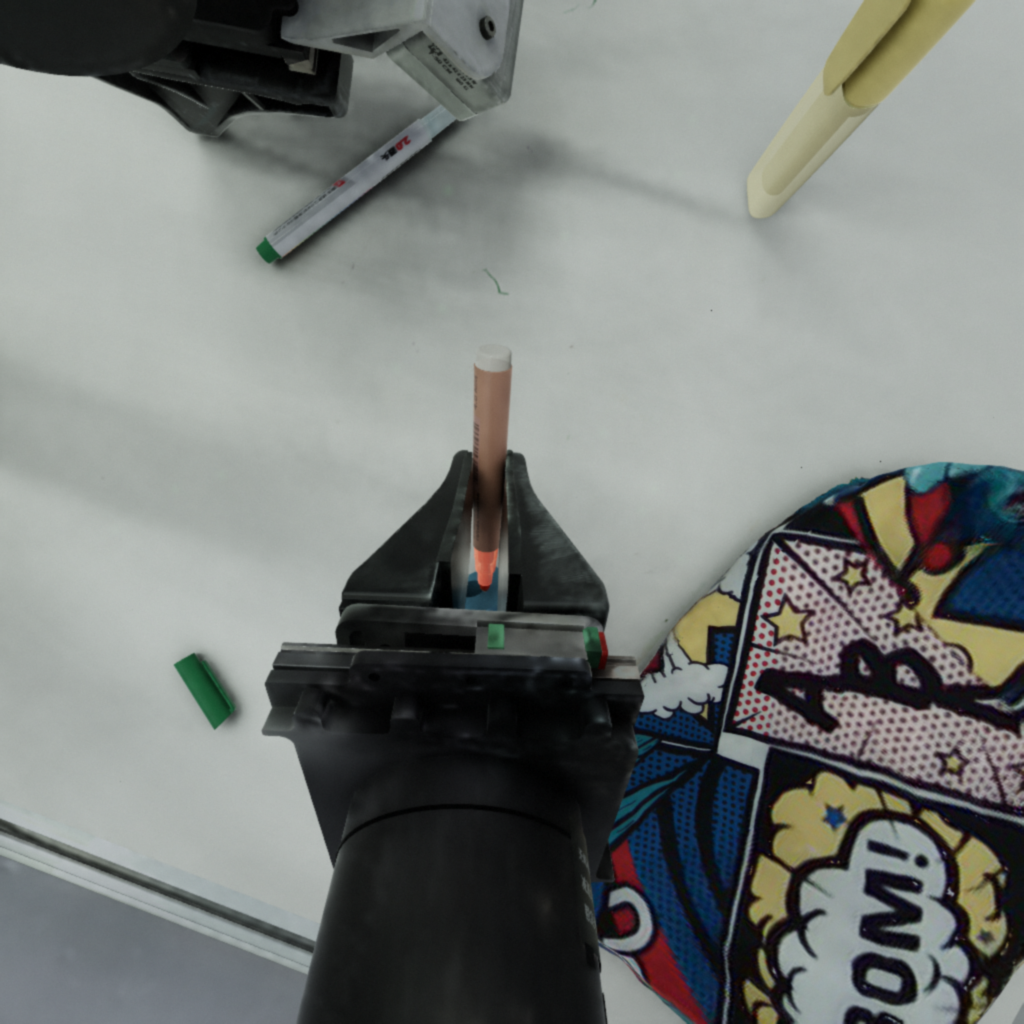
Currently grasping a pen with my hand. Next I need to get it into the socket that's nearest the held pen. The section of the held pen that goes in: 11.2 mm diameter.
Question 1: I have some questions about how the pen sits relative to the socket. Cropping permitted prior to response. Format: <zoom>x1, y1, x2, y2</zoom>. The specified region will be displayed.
<zoom>420, 500, 530, 610</zoom>
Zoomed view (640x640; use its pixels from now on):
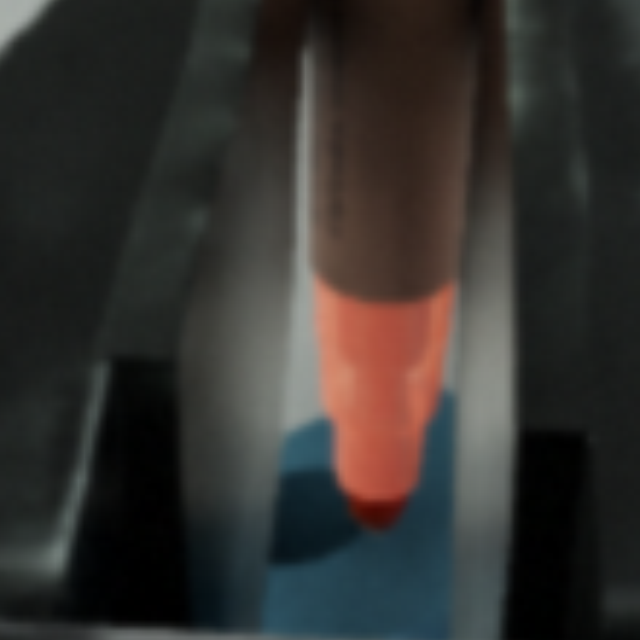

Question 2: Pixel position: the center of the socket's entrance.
(298, 516)

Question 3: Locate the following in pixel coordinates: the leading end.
(377, 527)

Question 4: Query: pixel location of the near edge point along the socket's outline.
(309, 562)

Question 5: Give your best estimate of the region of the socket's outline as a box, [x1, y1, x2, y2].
[221, 468, 375, 566]

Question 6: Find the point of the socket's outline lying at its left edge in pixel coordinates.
(221, 536)

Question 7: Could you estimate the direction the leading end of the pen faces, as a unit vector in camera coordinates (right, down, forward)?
[-0.06, 0.80, 0.60]

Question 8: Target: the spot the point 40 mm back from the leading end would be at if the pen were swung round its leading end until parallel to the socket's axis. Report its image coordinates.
(262, 58)

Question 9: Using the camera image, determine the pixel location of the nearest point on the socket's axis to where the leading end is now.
(296, 509)

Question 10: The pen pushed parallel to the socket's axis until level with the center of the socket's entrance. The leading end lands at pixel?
(379, 533)

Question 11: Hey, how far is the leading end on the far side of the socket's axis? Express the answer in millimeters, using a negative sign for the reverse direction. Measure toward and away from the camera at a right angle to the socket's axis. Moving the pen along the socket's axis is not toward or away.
-5

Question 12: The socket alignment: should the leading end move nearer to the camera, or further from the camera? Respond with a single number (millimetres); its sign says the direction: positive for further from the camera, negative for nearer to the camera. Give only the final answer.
5

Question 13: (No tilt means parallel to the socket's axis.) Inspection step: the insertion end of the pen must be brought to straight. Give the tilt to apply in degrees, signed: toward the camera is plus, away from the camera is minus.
11°

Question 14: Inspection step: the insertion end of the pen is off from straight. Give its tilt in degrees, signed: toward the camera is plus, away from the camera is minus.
-11°

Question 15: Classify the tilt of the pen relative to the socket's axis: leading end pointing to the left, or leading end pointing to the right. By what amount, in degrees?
Left, 11°

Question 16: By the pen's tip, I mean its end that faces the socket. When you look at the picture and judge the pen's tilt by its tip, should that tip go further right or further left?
The tip should go further right.

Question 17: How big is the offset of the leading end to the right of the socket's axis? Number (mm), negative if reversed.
6

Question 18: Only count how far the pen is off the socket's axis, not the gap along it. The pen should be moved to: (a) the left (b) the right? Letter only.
a

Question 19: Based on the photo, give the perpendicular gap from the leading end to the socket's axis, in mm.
7 mm
